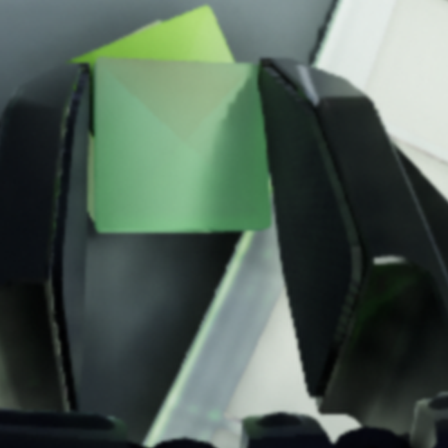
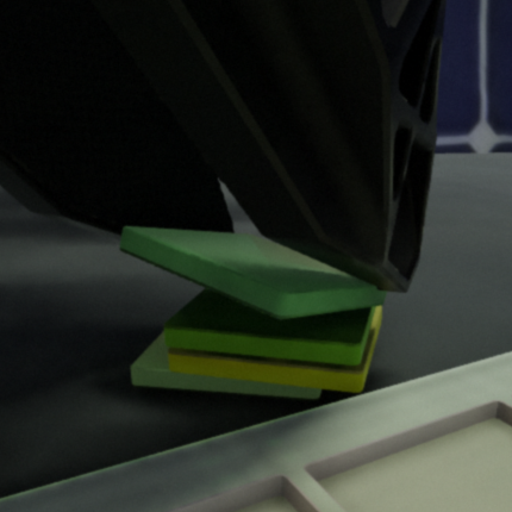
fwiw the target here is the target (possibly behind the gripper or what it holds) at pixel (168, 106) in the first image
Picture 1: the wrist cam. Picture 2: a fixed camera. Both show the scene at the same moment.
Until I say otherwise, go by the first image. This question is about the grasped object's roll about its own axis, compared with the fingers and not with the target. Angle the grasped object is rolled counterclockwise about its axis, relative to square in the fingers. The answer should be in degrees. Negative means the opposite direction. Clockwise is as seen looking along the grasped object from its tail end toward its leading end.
2
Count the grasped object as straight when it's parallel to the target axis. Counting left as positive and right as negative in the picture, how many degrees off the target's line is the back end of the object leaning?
-7°
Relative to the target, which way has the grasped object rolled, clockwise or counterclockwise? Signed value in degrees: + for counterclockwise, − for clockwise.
-23
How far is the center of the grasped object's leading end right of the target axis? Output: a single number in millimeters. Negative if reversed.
1
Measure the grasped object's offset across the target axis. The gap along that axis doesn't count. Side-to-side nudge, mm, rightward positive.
-1 mm
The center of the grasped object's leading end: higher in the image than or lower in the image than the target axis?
lower
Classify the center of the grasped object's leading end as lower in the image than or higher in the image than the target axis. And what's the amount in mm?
7 mm lower
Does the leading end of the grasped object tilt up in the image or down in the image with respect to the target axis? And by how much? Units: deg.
12° down
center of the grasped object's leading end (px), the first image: [178, 147]
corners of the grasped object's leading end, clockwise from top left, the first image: [92, 63], [252, 70], [265, 230], [94, 232]
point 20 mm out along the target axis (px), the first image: [184, 93]
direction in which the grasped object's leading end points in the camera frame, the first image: [-0.20, 0.36, 0.91]
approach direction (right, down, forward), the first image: [-0.07, 0.15, 0.99]
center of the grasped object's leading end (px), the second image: [259, 279]
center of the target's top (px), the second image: [282, 300]
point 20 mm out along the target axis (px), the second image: [283, 163]
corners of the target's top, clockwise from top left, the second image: [160, 324], [225, 269], [380, 281], [361, 344]
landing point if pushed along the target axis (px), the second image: [259, 315]
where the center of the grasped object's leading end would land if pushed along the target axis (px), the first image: [174, 148]
